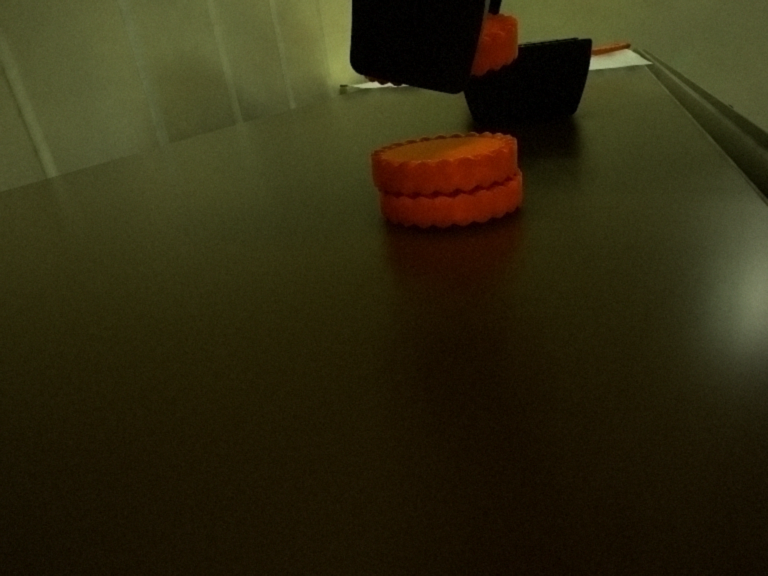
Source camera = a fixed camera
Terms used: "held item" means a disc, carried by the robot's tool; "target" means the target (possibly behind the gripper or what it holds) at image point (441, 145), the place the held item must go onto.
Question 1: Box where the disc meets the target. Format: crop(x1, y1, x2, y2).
crop(320, 0, 590, 270)
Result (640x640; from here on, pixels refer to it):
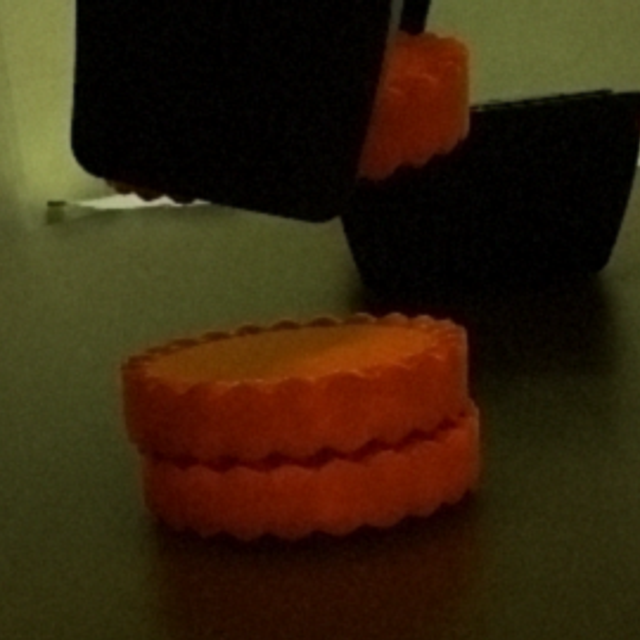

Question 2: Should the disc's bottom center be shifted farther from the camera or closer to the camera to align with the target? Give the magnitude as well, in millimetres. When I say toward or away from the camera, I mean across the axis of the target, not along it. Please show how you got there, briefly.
Bottom at [282, 153], target at [289, 345]
Gap along the axis ≈ 16.4 mm
Pushed straight on, it lands at [295, 341]
Its miss has a component of 3.3 px farther from the camera
Scale that way ≈ 1.89 px/mm
Offset = 3.3 / 1.89 = 1.7 mm
Final answer: Closer, 1.7 mm

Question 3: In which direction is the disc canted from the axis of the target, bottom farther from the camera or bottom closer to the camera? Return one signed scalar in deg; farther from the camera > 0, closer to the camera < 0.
+10

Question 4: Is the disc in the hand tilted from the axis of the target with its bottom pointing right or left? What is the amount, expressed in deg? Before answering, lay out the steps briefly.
Bottom at [282, 153]
10 mm back along its center line: [272, 27]
If it were straight, that would be at [273, 26]
The difference has a component of 1.5 px left
At about 11.96 px/mm, that's 1.5 / 11.96 = 0.1 mm
Its top leans asin(0.1 / 10) = 1° that way, so its bottom points right
Final answer: Right, 1 degree

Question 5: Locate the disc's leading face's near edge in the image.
[286, 199]

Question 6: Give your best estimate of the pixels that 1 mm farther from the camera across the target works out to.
1.9

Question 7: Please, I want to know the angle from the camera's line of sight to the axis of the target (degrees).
80 degrees

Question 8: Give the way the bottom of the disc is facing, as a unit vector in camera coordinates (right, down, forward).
[0.14, 0.81, 0.56]
